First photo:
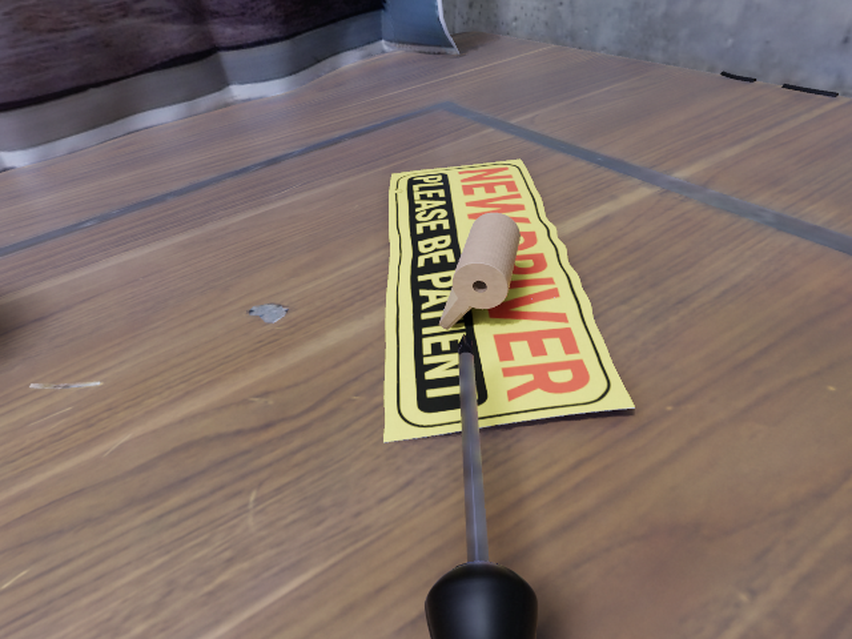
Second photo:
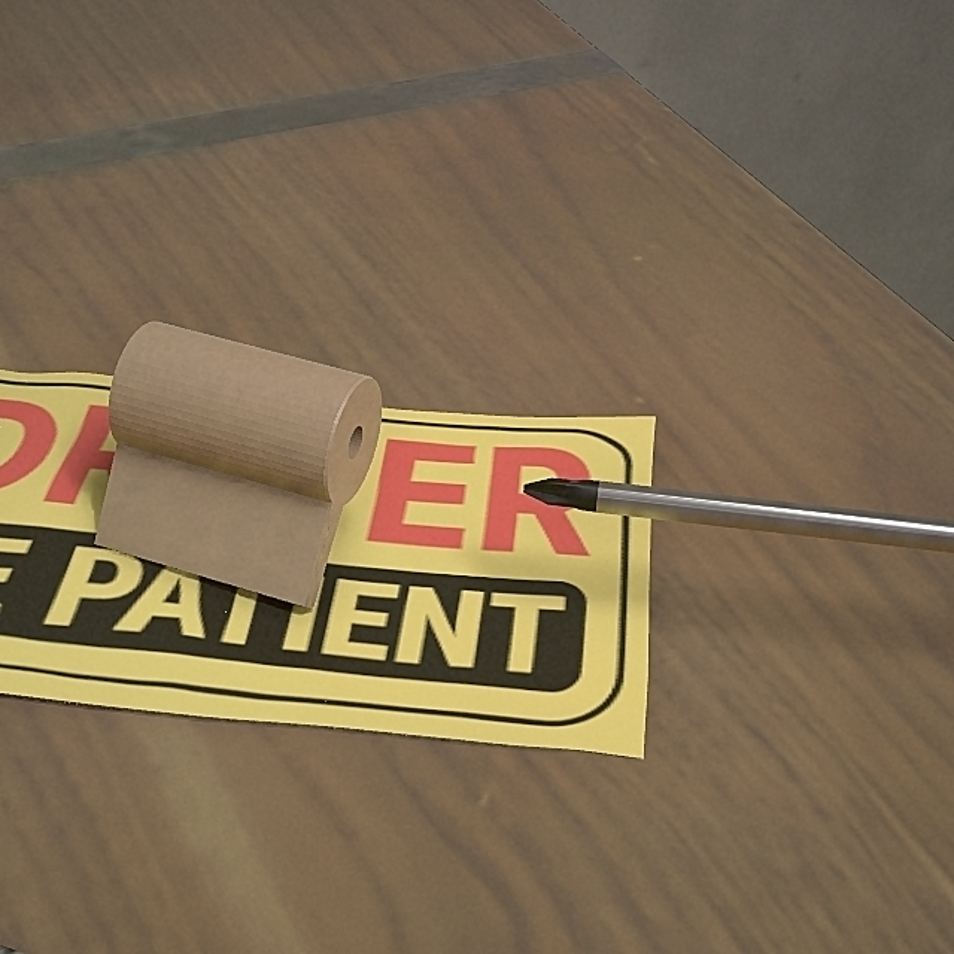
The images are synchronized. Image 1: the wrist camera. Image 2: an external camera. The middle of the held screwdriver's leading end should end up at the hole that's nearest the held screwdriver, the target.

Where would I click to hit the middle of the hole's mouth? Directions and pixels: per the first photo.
(479, 286)
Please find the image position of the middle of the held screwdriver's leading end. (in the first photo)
(464, 335)
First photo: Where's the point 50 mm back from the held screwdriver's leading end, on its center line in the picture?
(469, 428)
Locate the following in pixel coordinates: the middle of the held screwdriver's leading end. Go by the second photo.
(523, 488)
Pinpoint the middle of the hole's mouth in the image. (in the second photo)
(355, 442)
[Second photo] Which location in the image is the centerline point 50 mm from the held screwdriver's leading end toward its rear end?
(791, 518)
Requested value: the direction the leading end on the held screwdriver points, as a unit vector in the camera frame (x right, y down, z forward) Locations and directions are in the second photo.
[-0.99, -0.11, 0.10]
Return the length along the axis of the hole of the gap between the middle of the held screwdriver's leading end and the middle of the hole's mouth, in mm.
34.7 mm
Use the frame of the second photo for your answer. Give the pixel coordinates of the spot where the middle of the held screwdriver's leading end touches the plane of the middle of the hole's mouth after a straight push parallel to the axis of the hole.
(354, 442)
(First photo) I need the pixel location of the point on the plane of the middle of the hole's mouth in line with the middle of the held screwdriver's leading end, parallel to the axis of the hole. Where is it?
(479, 286)
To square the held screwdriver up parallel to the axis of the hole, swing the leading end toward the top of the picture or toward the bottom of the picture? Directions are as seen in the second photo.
up
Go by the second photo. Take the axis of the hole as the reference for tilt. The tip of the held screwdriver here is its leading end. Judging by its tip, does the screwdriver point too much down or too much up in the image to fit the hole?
down
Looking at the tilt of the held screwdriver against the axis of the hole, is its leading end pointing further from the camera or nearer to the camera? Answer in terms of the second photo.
nearer
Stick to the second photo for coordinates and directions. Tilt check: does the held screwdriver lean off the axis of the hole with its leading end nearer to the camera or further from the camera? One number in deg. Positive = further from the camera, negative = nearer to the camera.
-10
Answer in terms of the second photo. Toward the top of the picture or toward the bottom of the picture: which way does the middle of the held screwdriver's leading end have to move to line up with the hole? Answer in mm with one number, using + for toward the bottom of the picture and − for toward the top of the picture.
-0.1
